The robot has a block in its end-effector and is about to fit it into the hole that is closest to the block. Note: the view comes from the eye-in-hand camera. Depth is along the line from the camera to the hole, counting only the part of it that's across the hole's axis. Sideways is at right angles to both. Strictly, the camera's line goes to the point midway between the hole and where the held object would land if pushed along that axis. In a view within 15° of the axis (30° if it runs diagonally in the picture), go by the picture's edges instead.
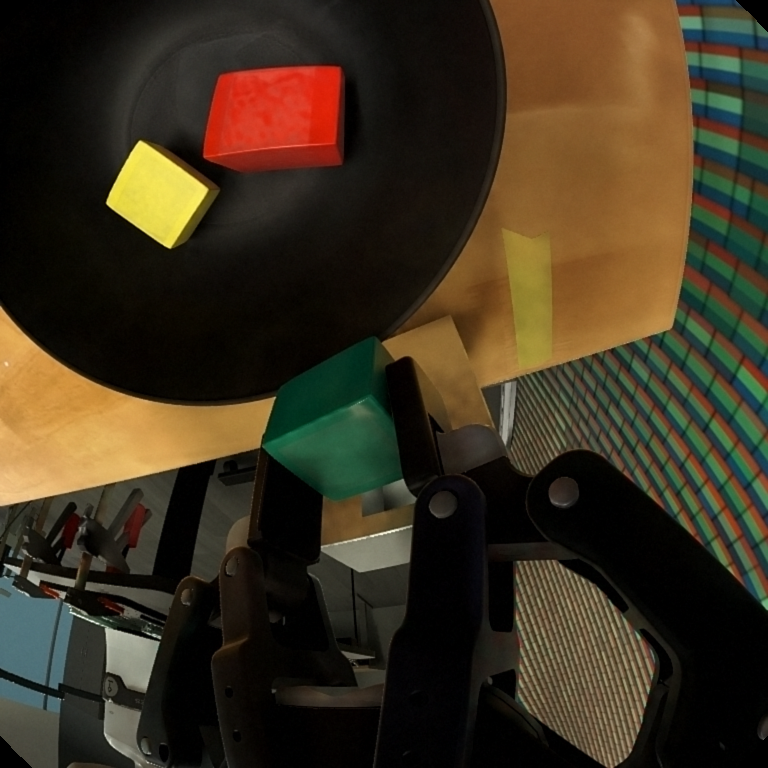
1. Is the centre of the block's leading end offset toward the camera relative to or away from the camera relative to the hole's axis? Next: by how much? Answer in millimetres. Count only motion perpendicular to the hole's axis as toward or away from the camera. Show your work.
Leading end at [383, 457], hole at [407, 473]
Gap along the axis ≈ 17.1 mm
Pushed straight in, it lands at [403, 482]
Its miss has a component of 5.4 px toward the camera
Scale that way ≈ 2.3 px/mm
Offset = 5.4 / 2.3 = 2.3 mm
Answer: 2.3 mm toward
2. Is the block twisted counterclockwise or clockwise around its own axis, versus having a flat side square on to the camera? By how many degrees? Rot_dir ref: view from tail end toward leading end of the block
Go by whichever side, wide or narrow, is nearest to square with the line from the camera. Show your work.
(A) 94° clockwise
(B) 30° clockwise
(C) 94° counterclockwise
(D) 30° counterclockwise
Across its leading end, its midline runs from [337, 475] to [435, 436]
Square to the camera, that would run from [342, 495] to [424, 418]
So it's rolled about 30° clockwise
Answer: B
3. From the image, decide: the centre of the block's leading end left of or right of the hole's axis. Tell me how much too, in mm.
3.0 mm left
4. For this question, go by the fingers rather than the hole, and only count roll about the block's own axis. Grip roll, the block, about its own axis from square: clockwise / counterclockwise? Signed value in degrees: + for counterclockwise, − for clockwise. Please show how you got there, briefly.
Across its leading end, its midline runs from [337, 475] to [435, 436]
Square in the fingers, that would run from [337, 476] to [435, 435]
So it's rolled about 1° clockwise
Answer: -1
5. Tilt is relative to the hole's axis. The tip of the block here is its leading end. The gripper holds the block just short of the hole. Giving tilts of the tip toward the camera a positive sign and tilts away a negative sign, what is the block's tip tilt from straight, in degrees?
+6°
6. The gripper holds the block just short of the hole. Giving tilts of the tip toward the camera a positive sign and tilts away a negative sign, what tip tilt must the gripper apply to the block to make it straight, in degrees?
-6°
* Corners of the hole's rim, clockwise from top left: [359, 459], [449, 429], [464, 487], [361, 517]
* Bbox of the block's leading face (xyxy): [335, 410, 441, 505]
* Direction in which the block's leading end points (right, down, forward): [0.50, 0.66, 0.56]
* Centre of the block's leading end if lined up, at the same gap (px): [387, 447]
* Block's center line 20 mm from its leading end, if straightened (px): [353, 420]
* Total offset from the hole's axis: 3.9 mm
